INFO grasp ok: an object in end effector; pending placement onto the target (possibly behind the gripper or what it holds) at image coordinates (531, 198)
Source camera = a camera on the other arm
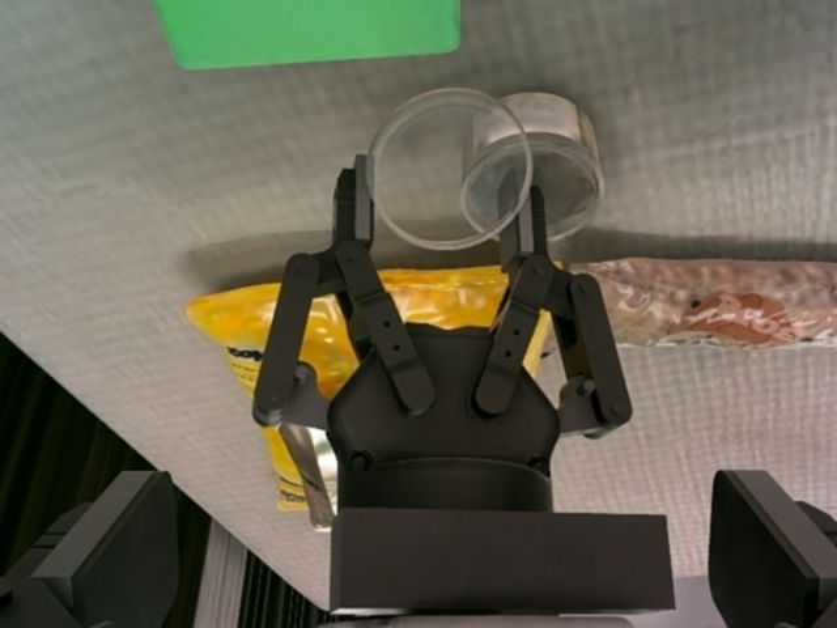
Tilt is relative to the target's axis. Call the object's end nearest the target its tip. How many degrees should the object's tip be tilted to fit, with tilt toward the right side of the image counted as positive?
10°

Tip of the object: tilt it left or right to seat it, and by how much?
Right by 10°

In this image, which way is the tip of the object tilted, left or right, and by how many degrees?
Left, 10 degrees

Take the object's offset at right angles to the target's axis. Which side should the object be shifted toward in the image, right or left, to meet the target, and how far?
Right, 31.9 mm

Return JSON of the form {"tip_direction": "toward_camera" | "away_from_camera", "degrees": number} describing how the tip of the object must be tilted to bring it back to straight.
{"tip_direction": "toward_camera", "degrees": 20}

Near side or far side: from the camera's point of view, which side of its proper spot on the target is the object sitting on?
Near side
